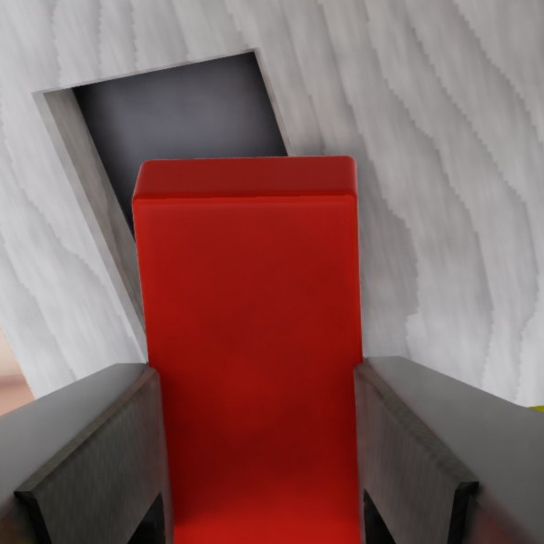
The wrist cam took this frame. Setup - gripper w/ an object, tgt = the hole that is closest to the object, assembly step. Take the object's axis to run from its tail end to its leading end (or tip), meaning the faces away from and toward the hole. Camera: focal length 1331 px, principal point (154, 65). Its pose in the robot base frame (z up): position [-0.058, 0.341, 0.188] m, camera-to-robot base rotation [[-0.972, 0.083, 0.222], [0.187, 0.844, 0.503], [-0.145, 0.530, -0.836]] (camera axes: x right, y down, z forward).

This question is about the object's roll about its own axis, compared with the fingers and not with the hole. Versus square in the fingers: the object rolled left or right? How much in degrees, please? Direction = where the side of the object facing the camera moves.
Left, 0.4°
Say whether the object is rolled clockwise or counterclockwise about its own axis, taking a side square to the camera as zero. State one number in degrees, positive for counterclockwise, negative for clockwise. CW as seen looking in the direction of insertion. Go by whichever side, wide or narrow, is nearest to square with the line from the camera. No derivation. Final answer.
6.5
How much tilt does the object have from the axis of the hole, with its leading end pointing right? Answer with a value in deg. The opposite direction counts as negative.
-1.1
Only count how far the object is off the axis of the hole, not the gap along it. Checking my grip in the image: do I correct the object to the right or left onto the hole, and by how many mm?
Left, 6 mm
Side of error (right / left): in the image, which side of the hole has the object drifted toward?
Right
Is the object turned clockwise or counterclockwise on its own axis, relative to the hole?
Clockwise
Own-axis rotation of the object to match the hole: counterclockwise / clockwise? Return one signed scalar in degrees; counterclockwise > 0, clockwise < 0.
11.9
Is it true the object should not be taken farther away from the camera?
Yes
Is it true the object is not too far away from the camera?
No
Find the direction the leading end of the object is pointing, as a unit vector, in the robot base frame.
[0.06, 0.14, -0.99]
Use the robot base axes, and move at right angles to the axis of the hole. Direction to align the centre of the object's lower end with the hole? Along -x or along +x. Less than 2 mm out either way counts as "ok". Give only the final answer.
+x
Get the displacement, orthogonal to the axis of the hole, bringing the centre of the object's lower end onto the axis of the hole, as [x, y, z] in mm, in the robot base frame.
[5.5, -2.3, 0.0]
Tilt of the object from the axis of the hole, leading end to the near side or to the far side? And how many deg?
Far side, 8.5°
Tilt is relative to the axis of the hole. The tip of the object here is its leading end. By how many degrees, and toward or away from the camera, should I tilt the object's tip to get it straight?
8.5 degrees, toward the camera.
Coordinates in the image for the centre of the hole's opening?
(213, 259)
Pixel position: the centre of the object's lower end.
(260, 355)
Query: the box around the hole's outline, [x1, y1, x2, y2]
[35, 51, 371, 428]
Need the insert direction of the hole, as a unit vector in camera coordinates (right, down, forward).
[0.15, -0.53, 0.84]
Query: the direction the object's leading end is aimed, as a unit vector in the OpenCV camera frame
[0.11, -0.40, 0.91]
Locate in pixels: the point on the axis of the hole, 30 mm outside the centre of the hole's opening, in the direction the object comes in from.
(174, 493)
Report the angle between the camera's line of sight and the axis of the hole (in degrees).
40.9°
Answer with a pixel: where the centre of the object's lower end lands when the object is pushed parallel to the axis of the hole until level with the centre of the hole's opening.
(269, 274)
